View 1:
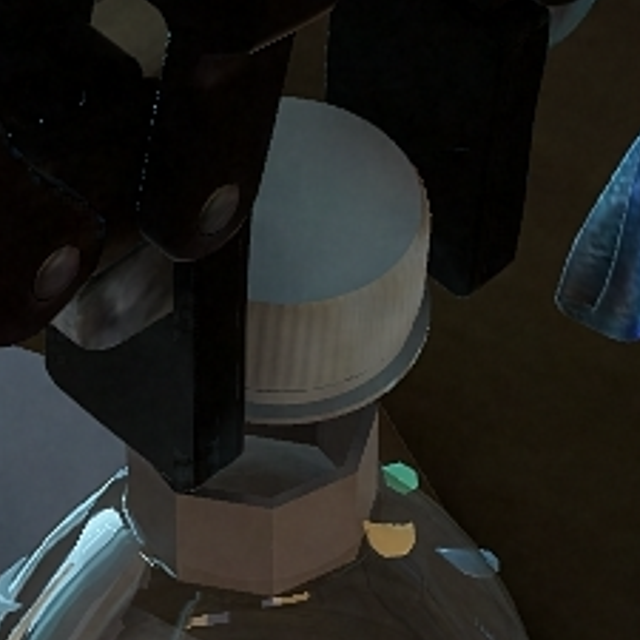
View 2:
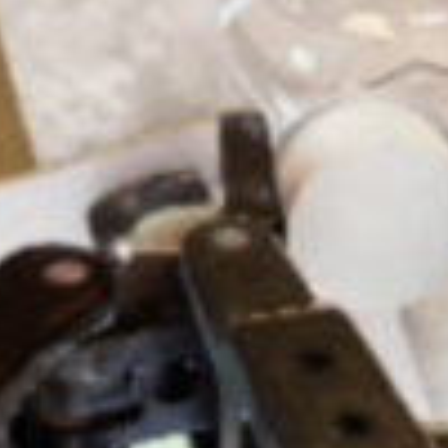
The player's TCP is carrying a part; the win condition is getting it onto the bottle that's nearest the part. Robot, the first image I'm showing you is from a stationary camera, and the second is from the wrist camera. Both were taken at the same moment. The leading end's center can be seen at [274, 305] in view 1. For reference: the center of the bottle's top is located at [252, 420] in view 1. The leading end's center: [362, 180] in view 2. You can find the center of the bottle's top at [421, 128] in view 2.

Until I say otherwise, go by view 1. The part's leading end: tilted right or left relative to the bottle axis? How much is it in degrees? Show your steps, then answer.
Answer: Leading end at [274, 305]
10 mm back along its center line: [279, 237]
If it were straight, that would be at [274, 227]
The difference has a component of 5.0 px right
At about 10.42 px/mm, that's 5.0 / 10.42 = 0.5 mm
Its rear end leans asin(0.5 / 10) = 3° that way, so its leading end points left
Answer: 3° left

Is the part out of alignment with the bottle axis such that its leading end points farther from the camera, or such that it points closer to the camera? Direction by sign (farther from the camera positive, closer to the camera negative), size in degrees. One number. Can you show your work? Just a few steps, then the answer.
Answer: Leading end at [274, 305]
10 mm back along its center line: [279, 237]
If it were straight, that would be at [274, 227]
The difference has a component of 9.0 px closer to the camera
At about 6.72 px/mm, that's 9.0 / 6.72 = 1.3 mm
Its rear end leans asin(1.3 / 10) = 7° that way, so its leading end points farther from the camera
Answer: 7

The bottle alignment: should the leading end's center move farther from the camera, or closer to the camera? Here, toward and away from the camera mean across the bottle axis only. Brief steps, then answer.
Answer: View 1: leading end at [274, 305], bottle at [252, 420]
View 2: leading end at [362, 180], bottle at [421, 128]
Let g be the gap along the axis, d the offset away from view 1's camera, and s the offset to the right in view 1
s ≈ 2.2 mm
In view 1 it looks 11.3 mm out along the axis: 0.73 g + 0.68 d = 11.3
In view 2 it looks -10.9 mm across the axis (right is positive): -0.89 d - 0.45 s = -10.9
Solving: g = 5.1 mm, d = 11.1 mm
Answer: Closer

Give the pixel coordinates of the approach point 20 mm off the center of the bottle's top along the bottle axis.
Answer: [251, 263]

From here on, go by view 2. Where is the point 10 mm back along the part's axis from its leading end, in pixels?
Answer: [373, 210]

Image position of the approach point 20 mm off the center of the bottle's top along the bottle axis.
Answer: [441, 201]

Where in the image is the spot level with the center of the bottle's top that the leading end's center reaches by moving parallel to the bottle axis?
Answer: [359, 163]

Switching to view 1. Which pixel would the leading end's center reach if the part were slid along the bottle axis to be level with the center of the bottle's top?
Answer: [274, 343]
